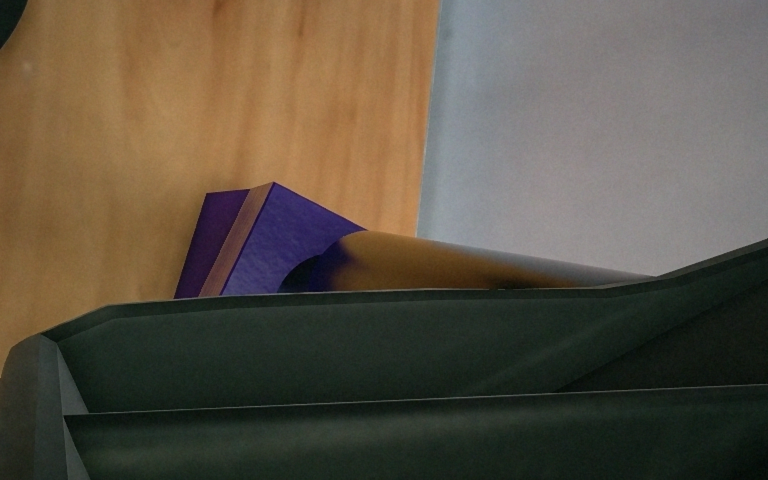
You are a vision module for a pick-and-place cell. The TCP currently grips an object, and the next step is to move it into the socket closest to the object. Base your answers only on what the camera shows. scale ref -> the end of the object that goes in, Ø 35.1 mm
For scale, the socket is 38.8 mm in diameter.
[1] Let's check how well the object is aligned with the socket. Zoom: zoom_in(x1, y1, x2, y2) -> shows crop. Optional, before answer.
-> zoom_in(220, 100, 570, 450)
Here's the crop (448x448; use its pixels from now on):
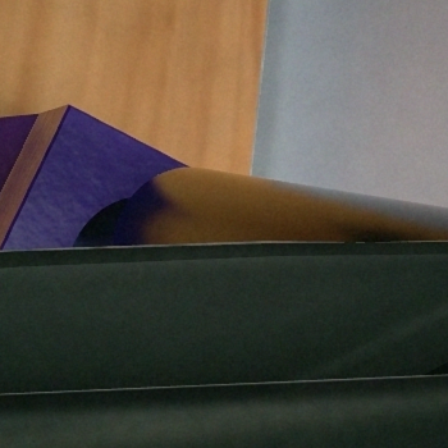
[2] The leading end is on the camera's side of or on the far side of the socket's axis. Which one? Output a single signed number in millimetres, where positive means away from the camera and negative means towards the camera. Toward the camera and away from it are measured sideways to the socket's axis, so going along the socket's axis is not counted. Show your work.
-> Leading end at (188, 245), socket at (145, 275)
Gap along the axis ≈ 23.4 mm
Pushed straight in, it lands at (156, 239)
Its miss has a component of 2.7 px away from the camera
Scale that way ≈ 3.91 px/mm
Offset = 2.7 / 3.91 = 0.7 mm
Final answer: 0.7
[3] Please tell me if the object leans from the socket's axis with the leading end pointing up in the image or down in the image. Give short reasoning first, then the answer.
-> Leading end at (188, 245)
10 mm back along its center line: (202, 251)
If it were straight, that would be at (204, 248)
The difference has a component of 3.3 px down in the image
At about 4.71 px/mm, that's 3.3 / 4.71 = 0.7 mm
Its back end leans asin(0.7 / 10) = 4° that way, so its leading end points up in the image
Final answer: up
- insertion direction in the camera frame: [-0.36, 0.00, 0.93]
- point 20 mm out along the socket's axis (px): (171, 283)
